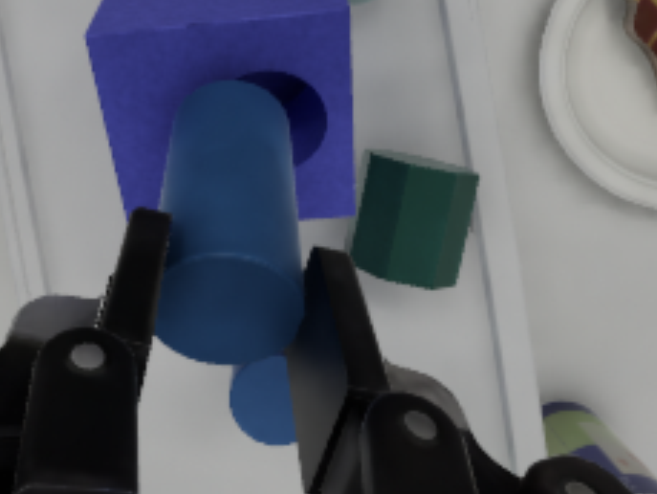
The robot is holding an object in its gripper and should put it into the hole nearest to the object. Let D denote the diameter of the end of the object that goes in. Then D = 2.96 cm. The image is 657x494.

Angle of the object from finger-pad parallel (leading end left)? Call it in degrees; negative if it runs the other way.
1
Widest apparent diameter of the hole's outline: 119 px
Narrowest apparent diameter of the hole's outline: 102 px
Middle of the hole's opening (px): (267, 124)
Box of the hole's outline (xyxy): [208, 70, 327, 173]
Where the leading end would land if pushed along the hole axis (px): (231, 121)
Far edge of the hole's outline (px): (268, 173)
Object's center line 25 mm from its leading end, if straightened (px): (230, 186)
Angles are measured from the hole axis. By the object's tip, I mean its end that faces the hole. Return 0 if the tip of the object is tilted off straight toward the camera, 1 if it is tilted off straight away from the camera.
0
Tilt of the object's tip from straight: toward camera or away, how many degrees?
Toward, 3°
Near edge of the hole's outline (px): (266, 70)
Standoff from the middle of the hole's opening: 3.8 mm
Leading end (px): (230, 129)
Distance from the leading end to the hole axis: 9.4 mm
